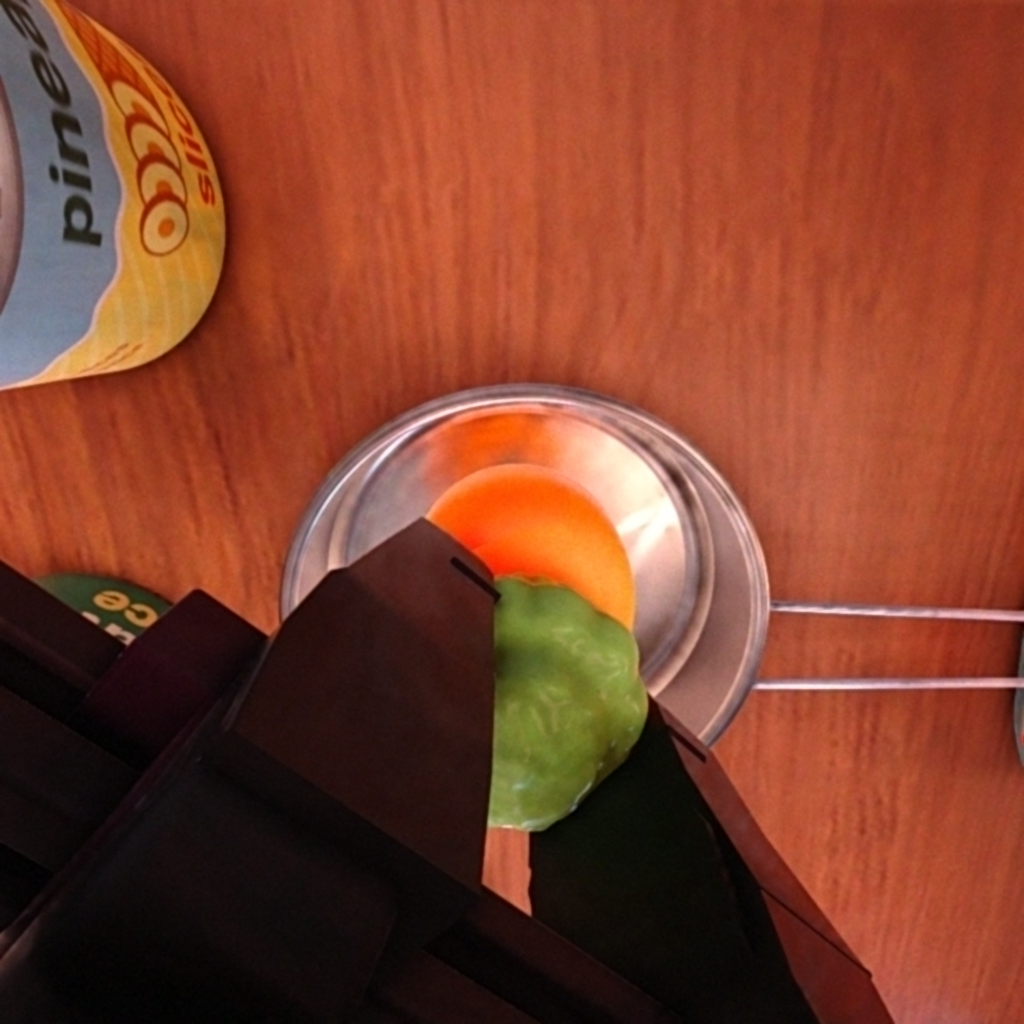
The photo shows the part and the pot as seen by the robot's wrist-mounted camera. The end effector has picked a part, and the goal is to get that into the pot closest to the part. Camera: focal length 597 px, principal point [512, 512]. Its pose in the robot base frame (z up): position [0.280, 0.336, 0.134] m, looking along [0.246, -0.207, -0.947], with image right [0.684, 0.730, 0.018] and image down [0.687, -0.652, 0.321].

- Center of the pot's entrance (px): [526, 636]
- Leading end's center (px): [517, 563]
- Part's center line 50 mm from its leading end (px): [521, 748]
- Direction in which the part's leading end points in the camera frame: [0.00, -0.31, 0.95]
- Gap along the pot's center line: 3.1 mm
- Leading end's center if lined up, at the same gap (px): [526, 645]

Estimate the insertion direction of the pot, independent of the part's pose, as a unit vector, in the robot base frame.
[0.00, 0.00, -1.00]

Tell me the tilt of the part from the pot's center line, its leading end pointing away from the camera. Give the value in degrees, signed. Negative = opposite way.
1

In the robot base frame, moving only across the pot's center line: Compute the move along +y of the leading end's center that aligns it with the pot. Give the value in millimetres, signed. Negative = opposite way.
-10.5

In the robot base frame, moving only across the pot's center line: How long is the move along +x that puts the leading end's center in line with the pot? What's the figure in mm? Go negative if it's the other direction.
13.9

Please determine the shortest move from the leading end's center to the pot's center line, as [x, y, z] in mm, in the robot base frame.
[13.9, -10.5, 0.0]

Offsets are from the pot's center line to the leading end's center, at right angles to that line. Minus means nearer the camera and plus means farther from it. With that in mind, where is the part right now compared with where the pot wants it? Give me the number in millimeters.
-17.4 mm
